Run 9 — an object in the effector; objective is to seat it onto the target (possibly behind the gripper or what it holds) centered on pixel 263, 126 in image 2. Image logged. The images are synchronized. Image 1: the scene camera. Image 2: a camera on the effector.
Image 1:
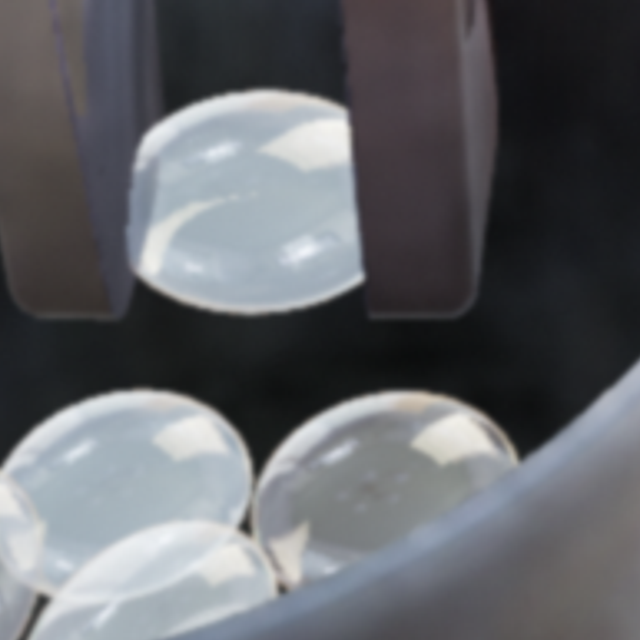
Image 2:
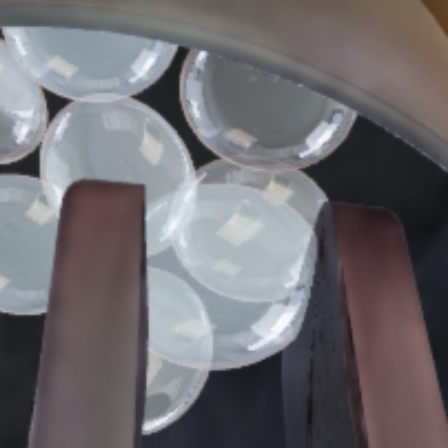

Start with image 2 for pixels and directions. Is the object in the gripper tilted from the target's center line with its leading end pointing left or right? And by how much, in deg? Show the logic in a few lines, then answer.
Leading end at (215, 248)
10 mm back along its center line: (219, 335)
If it were straight, that would be at (198, 333)
The difference has a component of 20.8 px right
At about 11.98 px/mm, that's 20.8 / 11.98 = 1.7 mm
Its rear end leans asin(1.7 / 10) = 10° that way, so its leading end points left
=> 10 degrees left

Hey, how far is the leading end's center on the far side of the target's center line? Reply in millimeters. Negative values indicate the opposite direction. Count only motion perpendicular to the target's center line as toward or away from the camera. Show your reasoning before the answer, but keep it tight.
Image 2: leading end at (215, 248), target at (263, 126)
Image 1: leading end at (265, 247), target at (366, 438)
Let g be the gap along the axis, d the offset away from image 2's camera, and s the offset to the right in image 2
s ≈ -2.4 mm
In image 2 it looks 11.5 mm out along the axis: 0.62 g + 0.78 d + 0.01 s = 11.5
In image 1 it looks 13.7 mm out along the axis: 0.8 g - 0.58 d - 0.15 s = 13.7
Solving: g = 17.4 mm, d = 1.0 mm
=> 1.0

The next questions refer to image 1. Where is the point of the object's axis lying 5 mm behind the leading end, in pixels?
(258, 182)

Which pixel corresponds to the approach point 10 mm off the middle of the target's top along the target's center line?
(330, 323)

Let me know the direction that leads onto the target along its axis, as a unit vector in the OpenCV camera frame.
[0.19, 0.75, 0.64]

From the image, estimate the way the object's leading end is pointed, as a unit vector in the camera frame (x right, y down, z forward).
[0.02, 0.77, 0.64]

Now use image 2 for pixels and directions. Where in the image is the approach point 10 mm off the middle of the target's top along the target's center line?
(252, 191)

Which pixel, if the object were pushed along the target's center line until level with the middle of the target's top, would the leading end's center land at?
(238, 128)

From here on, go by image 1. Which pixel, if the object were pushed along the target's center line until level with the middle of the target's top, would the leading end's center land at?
(331, 451)

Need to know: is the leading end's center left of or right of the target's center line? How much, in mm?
2.6 mm left
